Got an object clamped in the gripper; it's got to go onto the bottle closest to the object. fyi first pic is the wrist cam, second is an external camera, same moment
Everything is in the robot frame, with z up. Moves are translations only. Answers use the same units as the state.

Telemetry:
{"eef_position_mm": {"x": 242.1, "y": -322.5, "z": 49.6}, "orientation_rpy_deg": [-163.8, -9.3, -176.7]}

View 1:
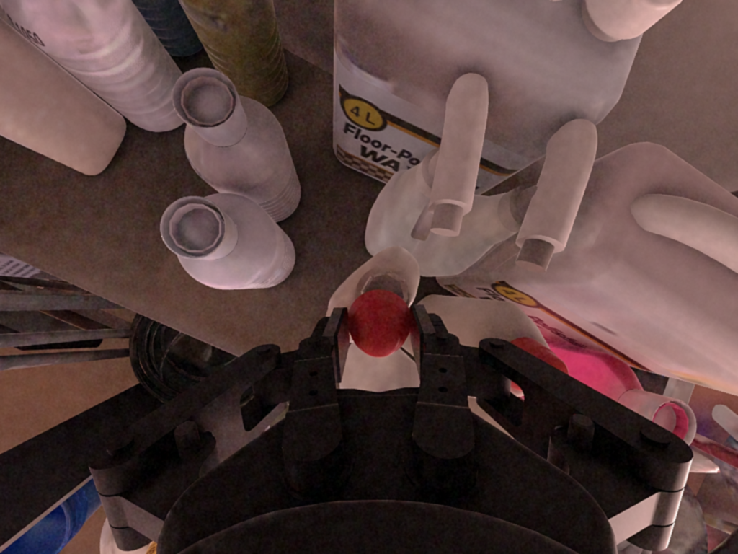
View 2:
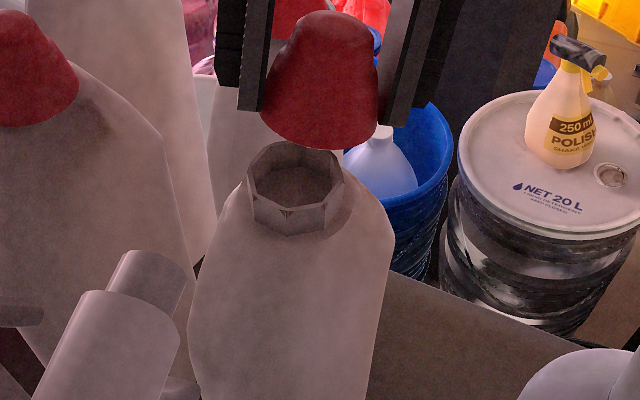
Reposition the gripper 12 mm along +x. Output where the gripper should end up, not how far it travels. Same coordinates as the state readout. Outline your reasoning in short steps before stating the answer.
Now at {"x": 242.1, "y": -322.5, "z": 49.6}
Move by {"x": 12.0, "y": 0.0, "z": 0.0}
x: 242.1 + 12.0 = 254.1
y: -322.5 + 0.0 = -322.5
z: 49.6 + 0.0 = 49.6
So: {"x": 254.1, "y": -322.5, "z": 49.6}
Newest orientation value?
[-163.8, -9.3, -176.7]
